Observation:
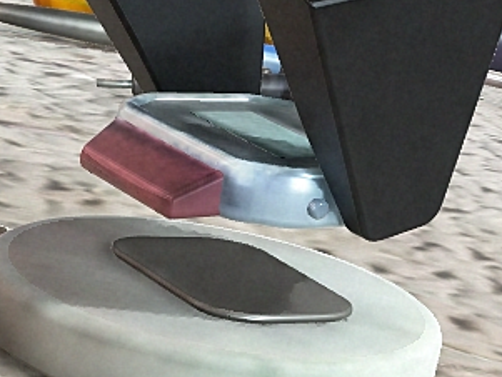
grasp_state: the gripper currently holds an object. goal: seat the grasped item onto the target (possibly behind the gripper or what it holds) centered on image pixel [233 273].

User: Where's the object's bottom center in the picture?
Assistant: x=262, y=188

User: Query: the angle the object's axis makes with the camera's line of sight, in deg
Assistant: 75°

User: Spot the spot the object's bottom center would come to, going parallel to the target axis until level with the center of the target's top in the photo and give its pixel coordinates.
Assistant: x=244, y=282

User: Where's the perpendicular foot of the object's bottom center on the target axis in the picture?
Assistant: x=251, y=179

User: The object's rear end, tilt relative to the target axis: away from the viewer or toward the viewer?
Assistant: Toward

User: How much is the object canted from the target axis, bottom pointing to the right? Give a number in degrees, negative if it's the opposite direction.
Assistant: 4

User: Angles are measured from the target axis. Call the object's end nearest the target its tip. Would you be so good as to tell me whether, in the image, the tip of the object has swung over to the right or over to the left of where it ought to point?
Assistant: It has swung 4° over to the right.

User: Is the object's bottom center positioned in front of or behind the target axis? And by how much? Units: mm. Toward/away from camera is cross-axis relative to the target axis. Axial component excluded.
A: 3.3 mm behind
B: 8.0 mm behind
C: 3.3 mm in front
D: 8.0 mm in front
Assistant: C

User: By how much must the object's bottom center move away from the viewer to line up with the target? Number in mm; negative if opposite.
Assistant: 3.3
